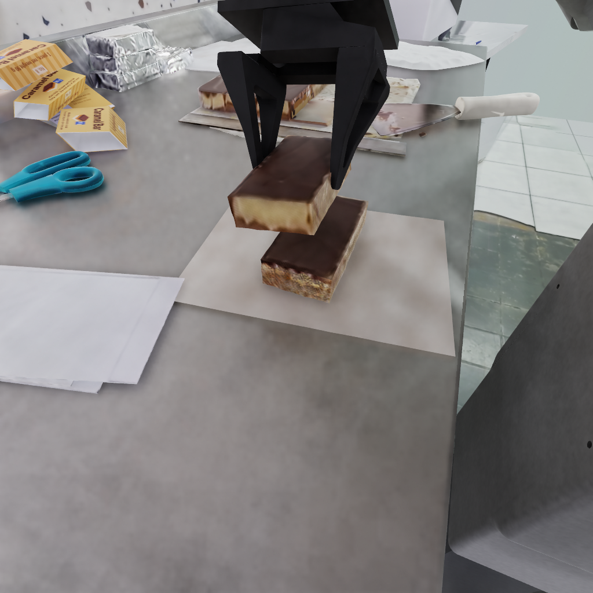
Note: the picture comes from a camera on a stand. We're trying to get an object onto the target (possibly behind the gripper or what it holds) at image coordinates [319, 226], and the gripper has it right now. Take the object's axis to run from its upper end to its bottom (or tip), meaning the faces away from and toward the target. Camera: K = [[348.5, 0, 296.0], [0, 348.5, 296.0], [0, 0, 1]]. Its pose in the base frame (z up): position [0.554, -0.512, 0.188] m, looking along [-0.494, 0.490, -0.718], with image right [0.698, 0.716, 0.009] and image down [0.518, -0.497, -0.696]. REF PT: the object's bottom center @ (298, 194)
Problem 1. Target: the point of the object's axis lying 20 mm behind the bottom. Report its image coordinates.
(296, 169)
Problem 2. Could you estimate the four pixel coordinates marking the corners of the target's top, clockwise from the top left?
(311, 188), (368, 199), (329, 278), (259, 259)
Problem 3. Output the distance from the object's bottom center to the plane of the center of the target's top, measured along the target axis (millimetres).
26.7 mm
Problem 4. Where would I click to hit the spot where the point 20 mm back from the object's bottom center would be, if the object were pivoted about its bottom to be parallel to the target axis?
(299, 169)
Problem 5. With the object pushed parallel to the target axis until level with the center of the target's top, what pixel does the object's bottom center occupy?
(298, 224)
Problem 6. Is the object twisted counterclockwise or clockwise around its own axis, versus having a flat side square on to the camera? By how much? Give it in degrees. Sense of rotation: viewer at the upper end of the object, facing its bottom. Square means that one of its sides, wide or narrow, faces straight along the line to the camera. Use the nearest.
Clockwise, 25.2 deg
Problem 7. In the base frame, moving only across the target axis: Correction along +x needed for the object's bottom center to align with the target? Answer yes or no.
Yes
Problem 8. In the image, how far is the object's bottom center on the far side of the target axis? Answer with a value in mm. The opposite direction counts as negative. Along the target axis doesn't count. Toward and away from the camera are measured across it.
1.3
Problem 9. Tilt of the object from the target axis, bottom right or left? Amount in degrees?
Right, 6.9 deg
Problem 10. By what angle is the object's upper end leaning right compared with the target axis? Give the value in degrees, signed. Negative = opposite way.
-6.9
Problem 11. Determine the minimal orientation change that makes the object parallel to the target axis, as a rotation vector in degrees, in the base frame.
[-5, 5, 0]
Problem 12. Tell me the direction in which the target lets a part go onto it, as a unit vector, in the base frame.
[0.00, 0.00, -1.00]
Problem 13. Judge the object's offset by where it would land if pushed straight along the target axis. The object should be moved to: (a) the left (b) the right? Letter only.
b
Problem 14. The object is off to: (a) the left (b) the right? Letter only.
a
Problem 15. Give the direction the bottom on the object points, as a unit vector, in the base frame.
[0.09, 0.08, -0.99]
